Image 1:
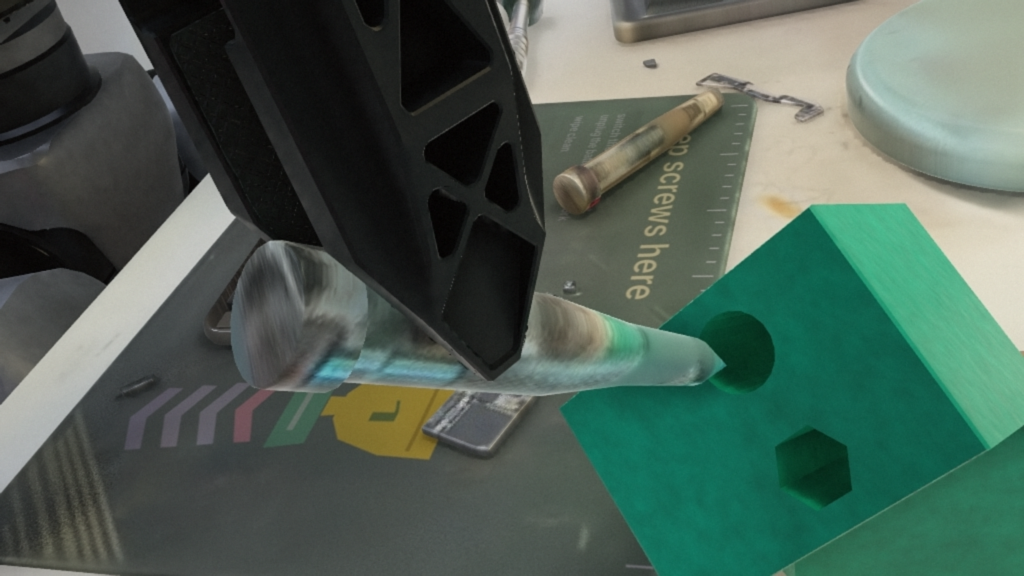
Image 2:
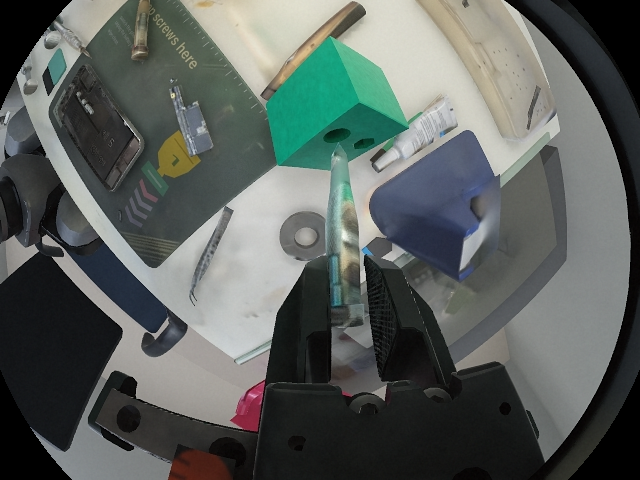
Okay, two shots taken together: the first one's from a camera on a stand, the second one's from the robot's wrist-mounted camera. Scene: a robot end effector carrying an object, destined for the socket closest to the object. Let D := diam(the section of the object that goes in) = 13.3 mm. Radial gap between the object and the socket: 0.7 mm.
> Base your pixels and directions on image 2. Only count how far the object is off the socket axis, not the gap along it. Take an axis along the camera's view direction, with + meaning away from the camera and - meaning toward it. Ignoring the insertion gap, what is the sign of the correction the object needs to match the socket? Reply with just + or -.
-
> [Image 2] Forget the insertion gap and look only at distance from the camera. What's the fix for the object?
Move it toward the camera.
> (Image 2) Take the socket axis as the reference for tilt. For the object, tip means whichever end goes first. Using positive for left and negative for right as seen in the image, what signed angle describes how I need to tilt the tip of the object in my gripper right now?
11°
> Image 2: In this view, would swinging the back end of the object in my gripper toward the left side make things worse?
Yes
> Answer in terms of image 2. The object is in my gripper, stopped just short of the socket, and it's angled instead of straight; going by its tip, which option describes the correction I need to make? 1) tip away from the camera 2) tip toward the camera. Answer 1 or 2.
2
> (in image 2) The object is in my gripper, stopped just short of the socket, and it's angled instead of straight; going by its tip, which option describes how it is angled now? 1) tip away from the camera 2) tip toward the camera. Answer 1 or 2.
1
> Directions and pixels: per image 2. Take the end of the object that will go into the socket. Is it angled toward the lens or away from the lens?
Away from the lens
